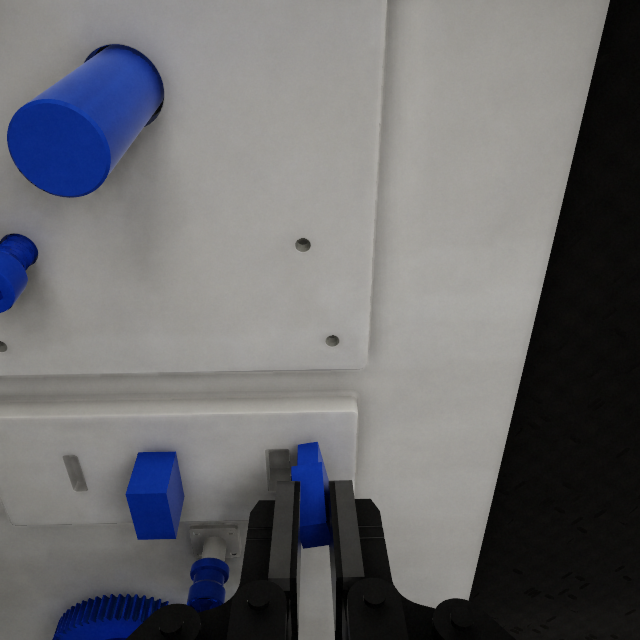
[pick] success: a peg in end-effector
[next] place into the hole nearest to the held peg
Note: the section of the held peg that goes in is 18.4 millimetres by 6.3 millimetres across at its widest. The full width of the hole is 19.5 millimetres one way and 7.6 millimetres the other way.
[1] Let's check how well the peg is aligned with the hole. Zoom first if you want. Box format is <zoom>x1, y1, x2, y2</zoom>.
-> <zoom>240, 380, 420, 560</zoom>
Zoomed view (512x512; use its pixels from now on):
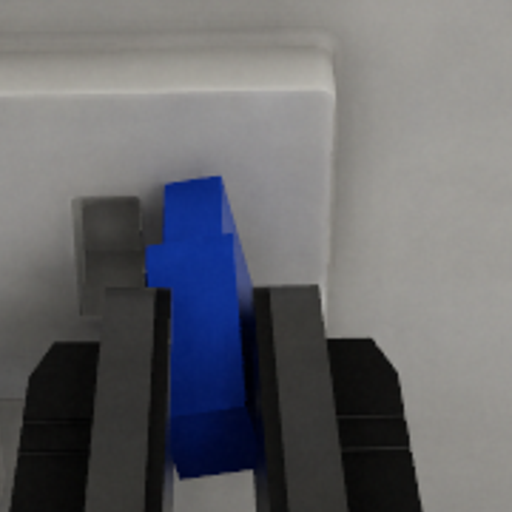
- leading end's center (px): (210, 238)
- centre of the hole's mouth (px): (109, 259)
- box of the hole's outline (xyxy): [70, 197, 145, 318]
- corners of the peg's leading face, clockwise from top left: (163, 184), (221, 174), (254, 289), (199, 298)
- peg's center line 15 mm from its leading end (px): (211, 347)
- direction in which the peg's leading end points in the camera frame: [-0.02, -0.55, 0.83]
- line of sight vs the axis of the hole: 48°
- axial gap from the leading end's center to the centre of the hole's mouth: 1.8 mm
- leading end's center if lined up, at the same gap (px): (108, 272)
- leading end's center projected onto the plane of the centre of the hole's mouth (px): (209, 225)
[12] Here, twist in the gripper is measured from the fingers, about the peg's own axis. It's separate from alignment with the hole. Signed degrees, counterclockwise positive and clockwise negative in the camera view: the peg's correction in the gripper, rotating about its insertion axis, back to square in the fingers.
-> -12°
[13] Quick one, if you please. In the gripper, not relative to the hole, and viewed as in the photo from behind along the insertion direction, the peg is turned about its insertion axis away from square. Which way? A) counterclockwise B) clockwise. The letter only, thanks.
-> A
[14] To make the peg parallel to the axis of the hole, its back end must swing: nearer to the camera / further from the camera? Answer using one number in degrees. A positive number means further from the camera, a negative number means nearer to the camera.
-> 0
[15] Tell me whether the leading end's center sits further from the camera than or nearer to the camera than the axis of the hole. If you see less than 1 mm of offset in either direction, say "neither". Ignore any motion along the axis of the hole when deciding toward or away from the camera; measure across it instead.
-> nearer
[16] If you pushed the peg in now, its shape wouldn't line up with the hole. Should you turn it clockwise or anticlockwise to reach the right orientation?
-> Turn it clockwise.
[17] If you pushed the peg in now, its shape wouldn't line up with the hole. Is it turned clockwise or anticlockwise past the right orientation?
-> It's turned anticlockwise past it.
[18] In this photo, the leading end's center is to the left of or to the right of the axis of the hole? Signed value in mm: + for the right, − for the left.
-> 11.2
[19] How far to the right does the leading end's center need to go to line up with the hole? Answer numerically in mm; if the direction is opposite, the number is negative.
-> -11.2
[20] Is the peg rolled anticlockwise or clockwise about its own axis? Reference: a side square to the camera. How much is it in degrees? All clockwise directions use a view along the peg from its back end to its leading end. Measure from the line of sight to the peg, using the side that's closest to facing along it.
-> anticlockwise, 11°
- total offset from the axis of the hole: 12.5 mm
